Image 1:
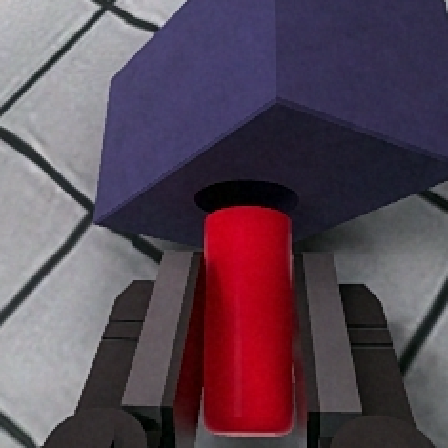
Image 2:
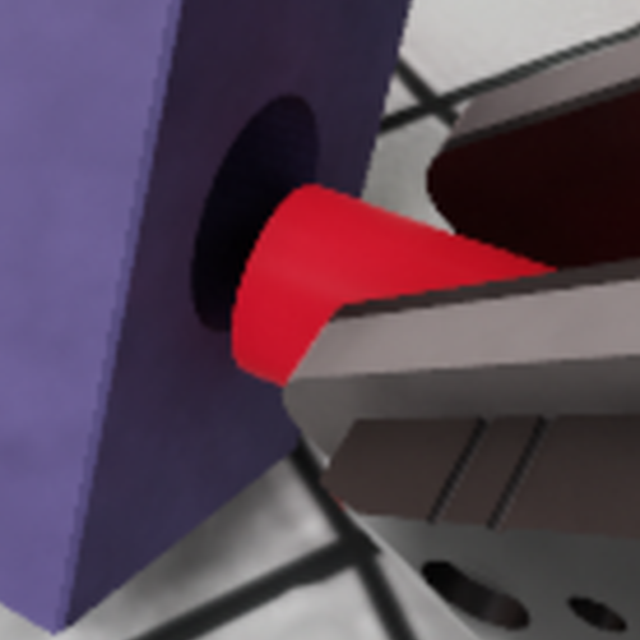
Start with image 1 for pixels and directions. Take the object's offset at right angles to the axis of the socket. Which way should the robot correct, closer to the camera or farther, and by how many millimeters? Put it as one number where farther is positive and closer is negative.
-7 mm
